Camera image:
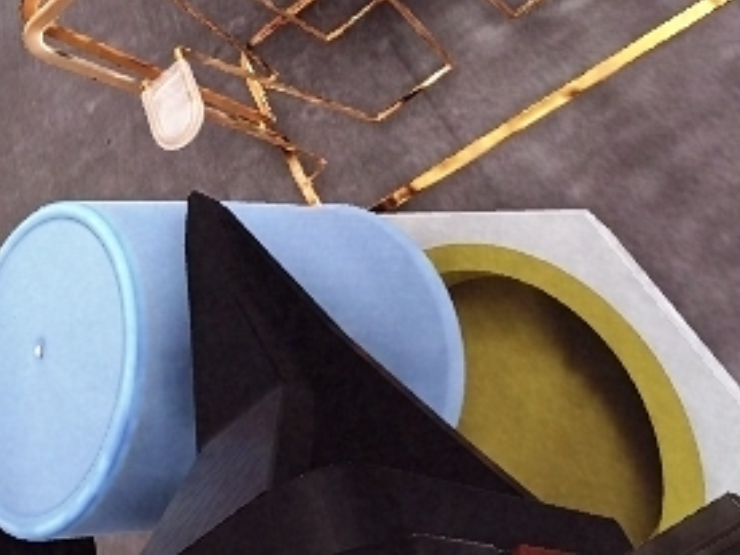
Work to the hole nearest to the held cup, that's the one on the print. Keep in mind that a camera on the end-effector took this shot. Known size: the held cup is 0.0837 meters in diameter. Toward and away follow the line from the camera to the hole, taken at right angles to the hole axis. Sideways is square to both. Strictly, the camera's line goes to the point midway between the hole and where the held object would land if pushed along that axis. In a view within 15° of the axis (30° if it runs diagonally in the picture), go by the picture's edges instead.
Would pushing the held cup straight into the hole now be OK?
Not yet. Swing the held cup's tail end 3° nearer to the camera, pivoting on its leading end. Shift the held cup 28.7 mm toward the bottom of the picture and 29.7 mm nearer to the camera. Then guide it straight in.
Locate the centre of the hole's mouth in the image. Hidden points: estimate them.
(485, 423)
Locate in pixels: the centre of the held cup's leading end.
(331, 340)
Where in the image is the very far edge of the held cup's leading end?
(231, 364)
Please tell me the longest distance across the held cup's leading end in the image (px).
306
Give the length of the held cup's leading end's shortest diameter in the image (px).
231
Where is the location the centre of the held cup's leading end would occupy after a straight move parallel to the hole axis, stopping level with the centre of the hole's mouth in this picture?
(371, 339)
